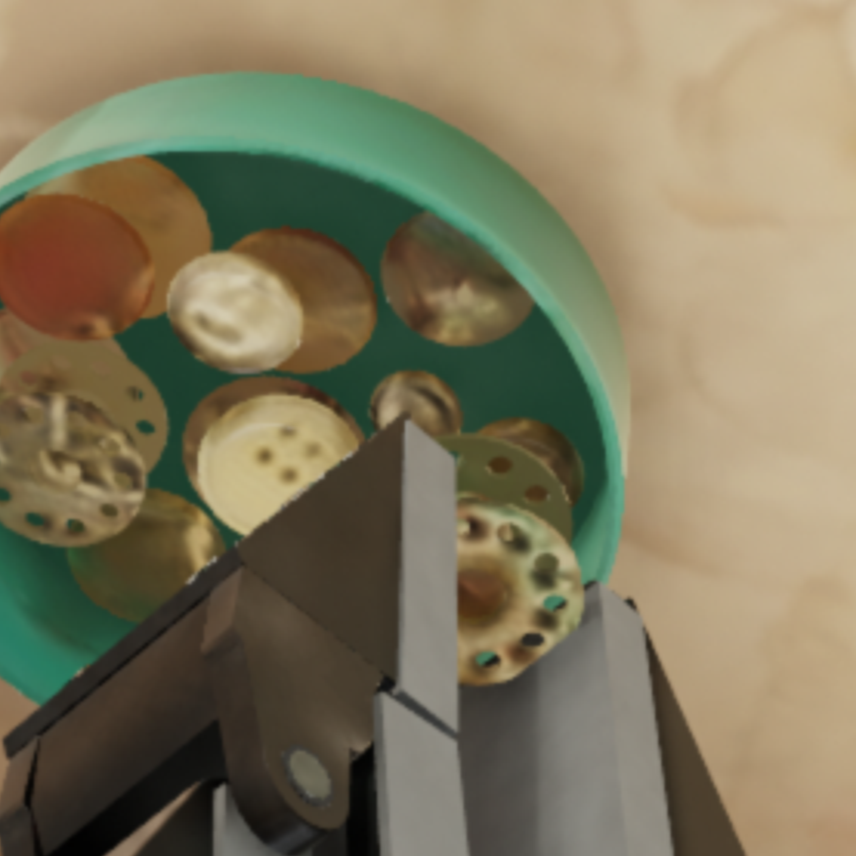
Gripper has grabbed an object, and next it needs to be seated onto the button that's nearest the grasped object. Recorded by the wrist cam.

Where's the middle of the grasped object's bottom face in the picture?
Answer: [466, 522]
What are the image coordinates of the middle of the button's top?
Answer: [458, 281]
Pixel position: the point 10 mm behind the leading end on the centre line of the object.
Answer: [467, 588]
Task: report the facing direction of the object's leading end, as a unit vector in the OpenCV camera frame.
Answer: [-0.03, -0.44, 0.90]
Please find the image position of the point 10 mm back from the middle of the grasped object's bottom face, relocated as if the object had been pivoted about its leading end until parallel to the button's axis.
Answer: [453, 587]
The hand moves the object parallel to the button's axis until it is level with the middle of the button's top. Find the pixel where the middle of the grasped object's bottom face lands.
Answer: [509, 309]
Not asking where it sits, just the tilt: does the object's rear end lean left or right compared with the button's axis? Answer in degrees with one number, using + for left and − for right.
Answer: -7
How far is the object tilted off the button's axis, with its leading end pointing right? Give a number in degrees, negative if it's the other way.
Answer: -7
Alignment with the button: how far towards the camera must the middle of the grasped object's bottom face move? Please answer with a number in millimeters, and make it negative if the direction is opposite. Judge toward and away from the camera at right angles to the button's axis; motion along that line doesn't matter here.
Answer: 2
